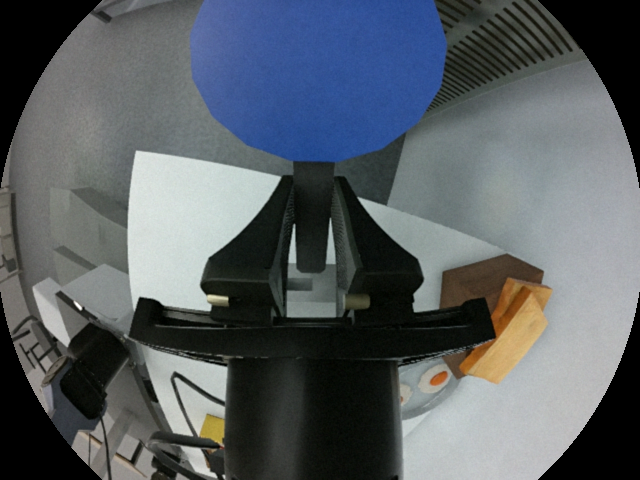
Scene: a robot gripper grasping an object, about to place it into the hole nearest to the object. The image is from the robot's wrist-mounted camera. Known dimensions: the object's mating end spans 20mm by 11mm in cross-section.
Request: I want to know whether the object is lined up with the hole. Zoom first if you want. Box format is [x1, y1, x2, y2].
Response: [240, 160, 380, 300]
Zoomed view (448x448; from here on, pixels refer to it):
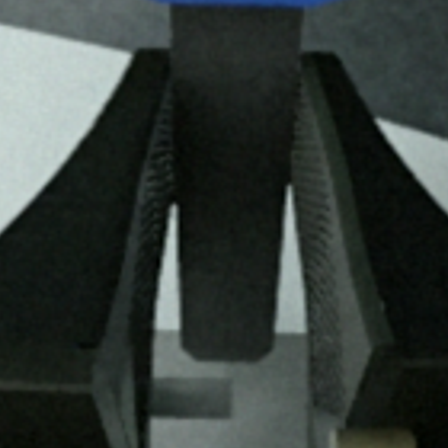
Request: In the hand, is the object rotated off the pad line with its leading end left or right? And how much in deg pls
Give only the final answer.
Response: 0°
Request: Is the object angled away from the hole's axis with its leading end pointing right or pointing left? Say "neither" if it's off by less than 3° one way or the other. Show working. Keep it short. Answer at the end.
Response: Leading end at (226, 354)
50 mm back along its center line: (231, 170)
If it were straight, that would be at (236, 180)
The difference has a component of 4.9 px left
At about 5.65 px/mm, that's 4.9 / 5.65 = 0.9 mm
Its rear end leans asin(0.9 / 50) = 1° that way, so its leading end points right
Answer: neither
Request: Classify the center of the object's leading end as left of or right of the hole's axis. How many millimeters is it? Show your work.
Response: Leading end at (226, 354), hole at (190, 397)
Gap along the axis ≈ 15.0 mm
Pushed straight in, it lands at (224, 392)
Its miss has a component of 34.7 px right
Scale that way ≈ 4.15 px/mm
Offset = 34.7 / 4.15 = 8.4 mm
Answer: 8.4 mm right
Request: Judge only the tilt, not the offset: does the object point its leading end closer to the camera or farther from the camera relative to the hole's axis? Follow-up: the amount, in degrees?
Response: 4° closer
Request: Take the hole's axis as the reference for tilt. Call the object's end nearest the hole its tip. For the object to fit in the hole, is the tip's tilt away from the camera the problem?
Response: No
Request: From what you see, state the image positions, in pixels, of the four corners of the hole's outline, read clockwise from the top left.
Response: (148, 376), (234, 378), (234, 420), (144, 417)
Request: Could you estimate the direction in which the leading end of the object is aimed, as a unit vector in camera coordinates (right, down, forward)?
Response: [-0.04, 0.75, 0.66]
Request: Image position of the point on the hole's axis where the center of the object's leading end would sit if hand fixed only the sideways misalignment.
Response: (189, 360)
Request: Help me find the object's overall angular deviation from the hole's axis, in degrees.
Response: 4
